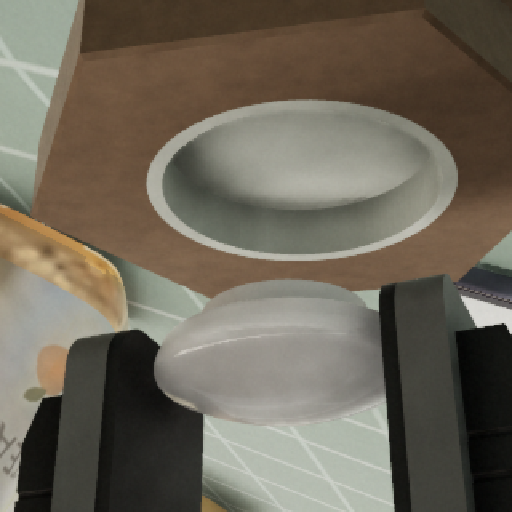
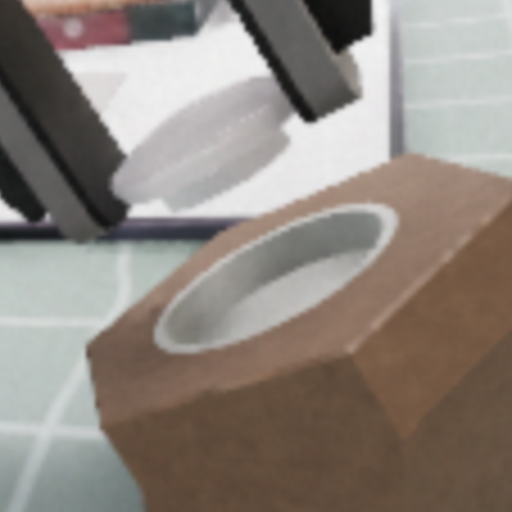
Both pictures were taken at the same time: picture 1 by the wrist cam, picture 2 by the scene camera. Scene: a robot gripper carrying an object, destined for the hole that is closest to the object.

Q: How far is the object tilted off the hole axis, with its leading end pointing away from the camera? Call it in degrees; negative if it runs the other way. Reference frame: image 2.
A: -1

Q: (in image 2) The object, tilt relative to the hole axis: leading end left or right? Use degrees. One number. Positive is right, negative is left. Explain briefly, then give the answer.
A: Leading end at [228, 175]
10 mm back along its center line: [190, 116]
If it were straight, that would be at [190, 116]
The difference has a component of 0.1 px left
At about 7.38 px/mm, that's 0.1 / 7.38 = 0.0 mm
Its back end leans asin(0.0 / 10) = 0° that way
=> 0

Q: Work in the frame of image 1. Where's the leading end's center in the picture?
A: [284, 315]

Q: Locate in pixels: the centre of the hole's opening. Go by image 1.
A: [302, 190]

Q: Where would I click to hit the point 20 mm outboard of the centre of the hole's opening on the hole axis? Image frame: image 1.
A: [306, 342]

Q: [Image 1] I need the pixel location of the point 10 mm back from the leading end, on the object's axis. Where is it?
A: [286, 398]

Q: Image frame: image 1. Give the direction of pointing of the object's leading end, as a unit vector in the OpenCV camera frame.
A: [-0.03, -0.86, 0.50]

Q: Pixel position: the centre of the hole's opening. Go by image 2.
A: [267, 275]

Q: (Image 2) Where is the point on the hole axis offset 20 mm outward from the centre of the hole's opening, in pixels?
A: [194, 161]

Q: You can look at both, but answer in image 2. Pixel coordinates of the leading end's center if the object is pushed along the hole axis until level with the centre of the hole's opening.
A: [285, 265]

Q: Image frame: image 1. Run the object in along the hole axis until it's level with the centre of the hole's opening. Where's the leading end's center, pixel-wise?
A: [283, 197]

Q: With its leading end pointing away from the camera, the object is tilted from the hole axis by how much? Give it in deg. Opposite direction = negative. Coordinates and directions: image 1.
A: -1

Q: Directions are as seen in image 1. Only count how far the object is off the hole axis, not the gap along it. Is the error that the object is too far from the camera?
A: Yes

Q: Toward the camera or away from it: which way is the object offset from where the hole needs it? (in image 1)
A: Away
